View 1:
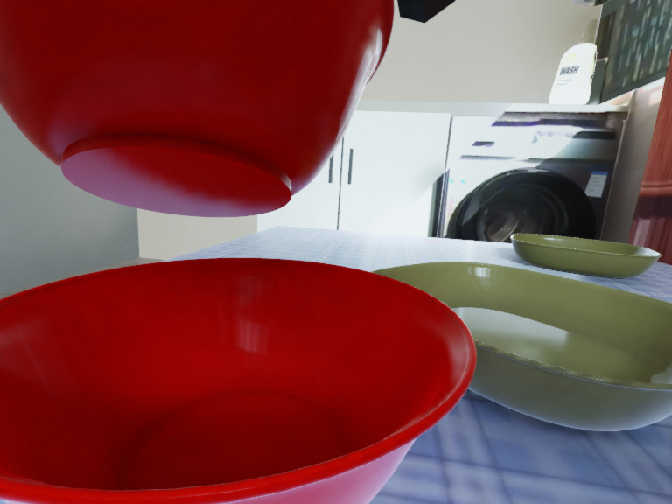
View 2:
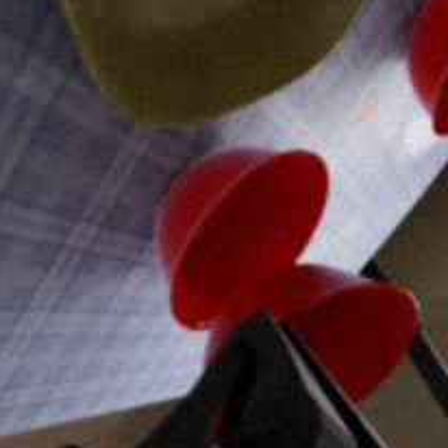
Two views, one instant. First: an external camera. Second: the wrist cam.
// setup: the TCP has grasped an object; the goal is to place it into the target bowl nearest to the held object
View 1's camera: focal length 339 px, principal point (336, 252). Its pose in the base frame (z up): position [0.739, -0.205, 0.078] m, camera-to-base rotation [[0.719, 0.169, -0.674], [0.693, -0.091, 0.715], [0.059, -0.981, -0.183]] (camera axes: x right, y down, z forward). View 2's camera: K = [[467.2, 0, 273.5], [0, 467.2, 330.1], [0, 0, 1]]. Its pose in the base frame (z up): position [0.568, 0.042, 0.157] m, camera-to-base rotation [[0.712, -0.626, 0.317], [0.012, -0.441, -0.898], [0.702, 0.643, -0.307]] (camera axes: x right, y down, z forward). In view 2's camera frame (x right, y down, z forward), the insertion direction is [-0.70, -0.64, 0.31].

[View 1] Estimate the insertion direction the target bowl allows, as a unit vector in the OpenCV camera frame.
[-0.06, 0.98, 0.18]
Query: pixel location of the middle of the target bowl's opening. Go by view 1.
(242, 304)
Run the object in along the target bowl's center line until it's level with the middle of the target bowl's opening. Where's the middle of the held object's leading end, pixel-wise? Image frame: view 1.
(191, 289)
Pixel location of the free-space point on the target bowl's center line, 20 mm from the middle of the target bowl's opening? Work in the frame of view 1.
(243, 226)
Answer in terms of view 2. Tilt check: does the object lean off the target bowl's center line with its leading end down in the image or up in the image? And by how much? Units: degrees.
Up, 10.1 deg
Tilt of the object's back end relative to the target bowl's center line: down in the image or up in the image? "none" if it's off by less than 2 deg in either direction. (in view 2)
Down
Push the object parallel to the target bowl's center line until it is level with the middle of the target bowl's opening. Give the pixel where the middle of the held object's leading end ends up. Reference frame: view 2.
(230, 276)
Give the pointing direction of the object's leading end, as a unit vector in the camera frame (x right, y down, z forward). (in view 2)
[-0.47, -0.69, 0.55]
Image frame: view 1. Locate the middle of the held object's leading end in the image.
(190, 192)
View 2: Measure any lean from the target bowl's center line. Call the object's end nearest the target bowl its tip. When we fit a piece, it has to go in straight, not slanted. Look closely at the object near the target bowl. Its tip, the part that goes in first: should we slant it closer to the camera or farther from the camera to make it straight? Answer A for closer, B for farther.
A
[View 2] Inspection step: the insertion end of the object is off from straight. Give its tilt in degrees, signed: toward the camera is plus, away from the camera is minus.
-16.7°
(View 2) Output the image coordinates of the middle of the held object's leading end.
(266, 308)
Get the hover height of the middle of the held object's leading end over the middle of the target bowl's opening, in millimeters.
27 mm
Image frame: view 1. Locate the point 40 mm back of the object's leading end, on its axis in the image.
(197, 57)
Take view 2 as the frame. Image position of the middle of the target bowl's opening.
(256, 249)
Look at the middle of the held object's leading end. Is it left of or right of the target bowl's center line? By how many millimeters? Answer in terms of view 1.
Left, 13 mm
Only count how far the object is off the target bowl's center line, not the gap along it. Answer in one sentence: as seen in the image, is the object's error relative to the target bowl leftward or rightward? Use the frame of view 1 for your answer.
Its error is leftward.
